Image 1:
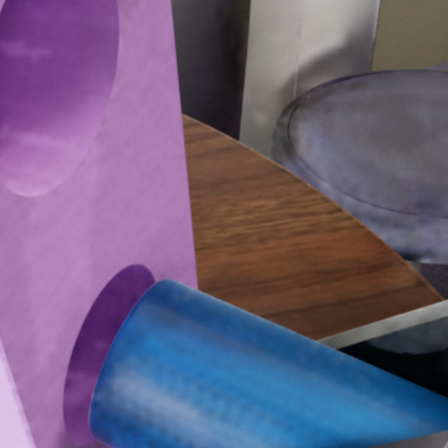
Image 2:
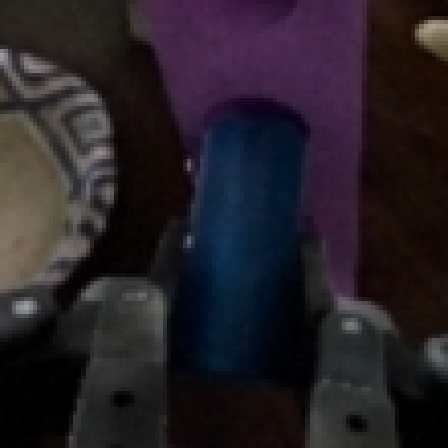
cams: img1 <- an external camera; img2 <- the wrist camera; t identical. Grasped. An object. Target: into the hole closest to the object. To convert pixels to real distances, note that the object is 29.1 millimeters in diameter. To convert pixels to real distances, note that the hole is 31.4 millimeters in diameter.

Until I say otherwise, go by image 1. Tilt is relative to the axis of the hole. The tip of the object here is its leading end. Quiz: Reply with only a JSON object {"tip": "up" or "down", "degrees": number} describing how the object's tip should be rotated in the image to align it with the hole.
{"tip": "down", "degrees": 5}

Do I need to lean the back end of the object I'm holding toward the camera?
Yes.

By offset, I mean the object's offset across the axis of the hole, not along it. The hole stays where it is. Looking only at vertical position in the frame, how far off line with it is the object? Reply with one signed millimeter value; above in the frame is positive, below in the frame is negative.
+1 mm
